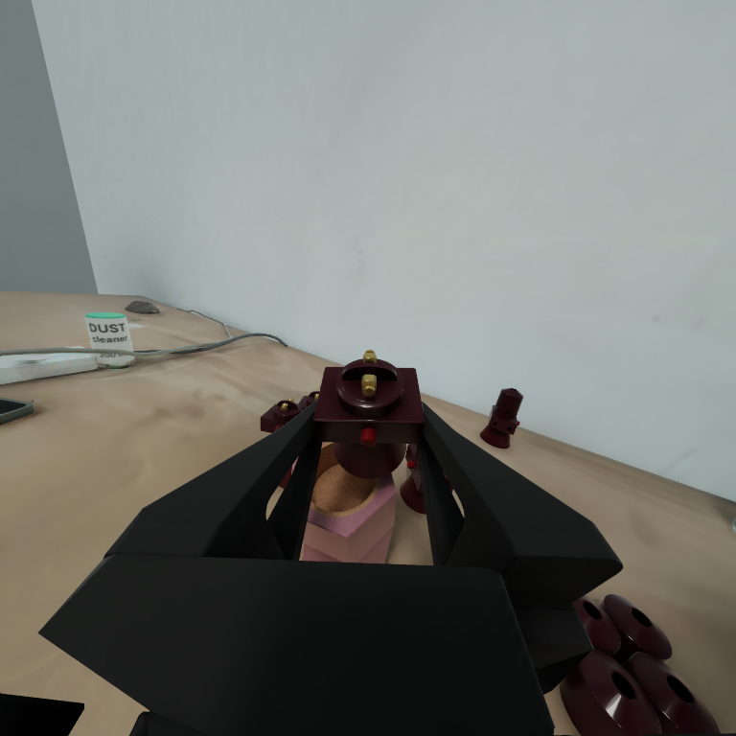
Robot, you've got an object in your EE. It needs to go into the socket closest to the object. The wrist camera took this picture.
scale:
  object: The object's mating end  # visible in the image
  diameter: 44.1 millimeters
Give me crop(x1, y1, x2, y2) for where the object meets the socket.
crop(240, 250, 540, 550)
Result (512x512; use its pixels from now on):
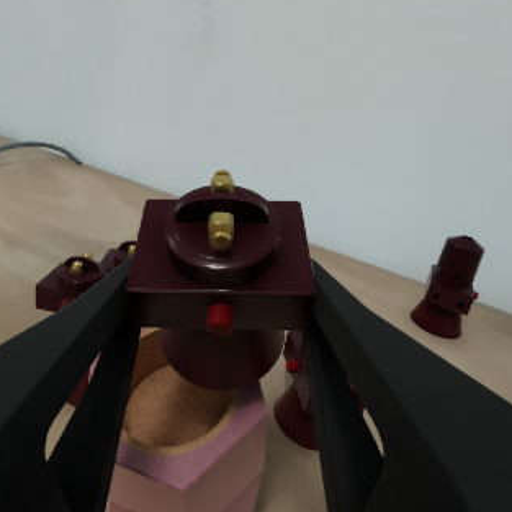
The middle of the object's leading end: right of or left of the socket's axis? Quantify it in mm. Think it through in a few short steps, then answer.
Leading end at (222, 326), socket at (173, 378)
Gap along the axis ≈ 15.7 mm
Pushed straight in, it lands at (223, 352)
Its miss has a component of 52.9 px right
Scale that way ≈ 2.73 px/mm
Offset = 52.9 / 2.73 = 19.4 mm
=> 19.4 mm right
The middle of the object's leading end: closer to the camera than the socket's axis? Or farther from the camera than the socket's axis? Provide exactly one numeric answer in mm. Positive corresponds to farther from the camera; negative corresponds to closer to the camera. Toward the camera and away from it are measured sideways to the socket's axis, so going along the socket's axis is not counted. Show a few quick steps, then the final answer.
Leading end at (222, 326), socket at (173, 378)
Gap along the axis ≈ 15.7 mm
Pushed straight in, it lands at (223, 352)
Its miss has a component of 18.4 px farther from the camera
Scale that way ≈ 2.49 px/mm
Offset = 18.4 / 2.49 = 7.4 mm
=> +7.4
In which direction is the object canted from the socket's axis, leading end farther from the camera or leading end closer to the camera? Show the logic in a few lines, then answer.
Leading end at (222, 326)
50 mm back along its center line: (221, 233)
If it were straight, that would be at (216, 216)
The difference has a component of 16.2 px closer to the camera
At about 2.35 px/mm, that's 16.2 / 2.35 = 6.9 mm
Its back end leans asin(6.9 / 50) = 8° that way, so its leading end points farther from the camera
=> Farther
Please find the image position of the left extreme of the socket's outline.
(109, 388)
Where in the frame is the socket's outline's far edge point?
(170, 326)
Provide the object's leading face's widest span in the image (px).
125
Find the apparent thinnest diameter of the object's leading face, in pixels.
116
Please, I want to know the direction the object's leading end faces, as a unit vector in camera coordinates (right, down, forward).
[0.01, 0.72, 0.69]
